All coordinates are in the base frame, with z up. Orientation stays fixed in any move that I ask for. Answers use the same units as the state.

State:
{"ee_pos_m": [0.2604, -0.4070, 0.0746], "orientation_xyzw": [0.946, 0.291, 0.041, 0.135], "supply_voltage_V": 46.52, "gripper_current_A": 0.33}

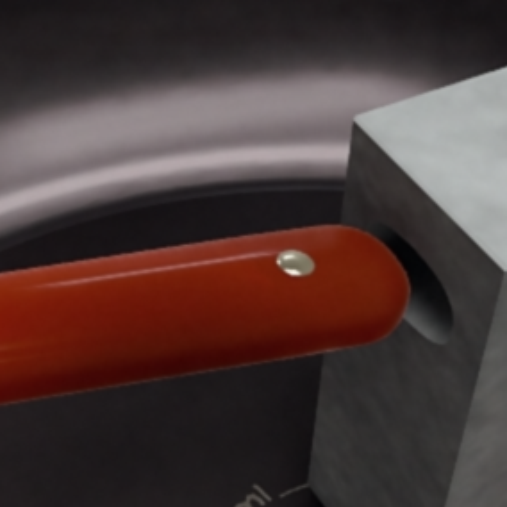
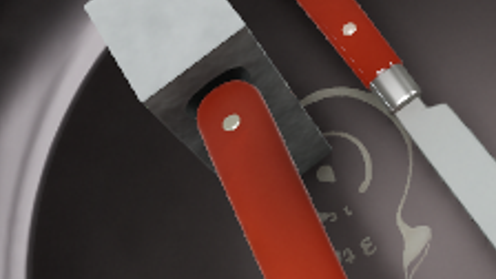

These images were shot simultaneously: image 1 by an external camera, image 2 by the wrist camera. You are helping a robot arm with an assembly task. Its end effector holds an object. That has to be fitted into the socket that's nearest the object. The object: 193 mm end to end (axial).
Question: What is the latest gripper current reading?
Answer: 0.33 A
